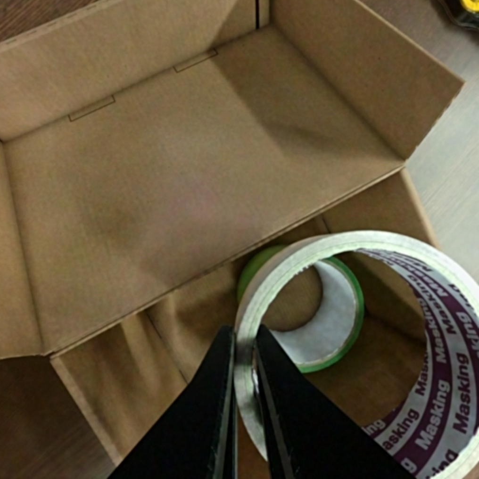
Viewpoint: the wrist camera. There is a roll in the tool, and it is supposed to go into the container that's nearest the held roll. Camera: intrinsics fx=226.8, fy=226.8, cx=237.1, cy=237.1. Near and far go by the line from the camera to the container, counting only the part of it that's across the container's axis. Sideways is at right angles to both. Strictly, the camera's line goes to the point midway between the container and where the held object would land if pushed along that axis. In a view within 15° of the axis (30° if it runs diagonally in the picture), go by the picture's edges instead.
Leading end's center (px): [337, 337]
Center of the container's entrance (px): [298, 371]
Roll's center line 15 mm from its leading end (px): [355, 353]
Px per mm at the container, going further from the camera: 1.9
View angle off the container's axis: 38 degrees
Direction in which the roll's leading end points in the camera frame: [0.00, 0.04, 1.00]
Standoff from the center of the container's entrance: 13 mm
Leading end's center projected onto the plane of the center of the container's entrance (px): [323, 324]
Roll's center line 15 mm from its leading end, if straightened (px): [359, 356]

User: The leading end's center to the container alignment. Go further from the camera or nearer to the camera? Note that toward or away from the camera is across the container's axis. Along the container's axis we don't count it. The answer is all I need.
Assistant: Further

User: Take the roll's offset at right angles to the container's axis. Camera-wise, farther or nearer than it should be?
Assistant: Nearer

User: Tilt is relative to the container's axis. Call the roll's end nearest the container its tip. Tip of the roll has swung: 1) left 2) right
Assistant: 2

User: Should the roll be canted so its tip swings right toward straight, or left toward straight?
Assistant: Left

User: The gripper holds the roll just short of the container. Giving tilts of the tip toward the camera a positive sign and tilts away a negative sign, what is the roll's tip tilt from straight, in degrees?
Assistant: -7°

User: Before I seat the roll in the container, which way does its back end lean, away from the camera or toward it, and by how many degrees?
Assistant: Toward the camera, by 7 degrees.

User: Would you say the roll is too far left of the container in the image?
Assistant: No

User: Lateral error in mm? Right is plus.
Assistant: 24 mm
